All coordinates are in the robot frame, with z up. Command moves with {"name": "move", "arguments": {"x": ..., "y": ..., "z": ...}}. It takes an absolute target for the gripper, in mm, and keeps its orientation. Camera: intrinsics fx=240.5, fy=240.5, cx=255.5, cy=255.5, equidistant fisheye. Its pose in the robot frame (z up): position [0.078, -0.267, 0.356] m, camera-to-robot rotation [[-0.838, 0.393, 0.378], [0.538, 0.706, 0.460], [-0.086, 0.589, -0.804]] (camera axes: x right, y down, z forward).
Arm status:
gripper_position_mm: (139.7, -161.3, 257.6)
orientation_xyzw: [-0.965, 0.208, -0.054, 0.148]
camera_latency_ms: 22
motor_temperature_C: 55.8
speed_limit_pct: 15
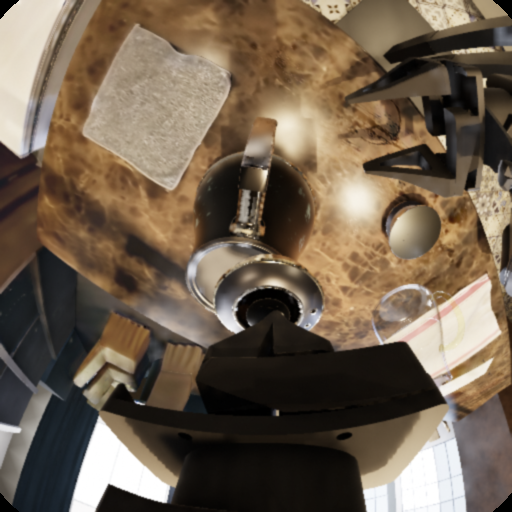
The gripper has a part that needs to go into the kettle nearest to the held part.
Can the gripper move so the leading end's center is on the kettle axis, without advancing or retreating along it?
{"name": "move", "arguments": {"x": 165.2, "y": -168.5, "z": 257.6}}
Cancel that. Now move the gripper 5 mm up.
{"name": "move", "arguments": {"x": 139.7, "y": -161.3, "z": 262.6}}
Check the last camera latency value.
22 ms
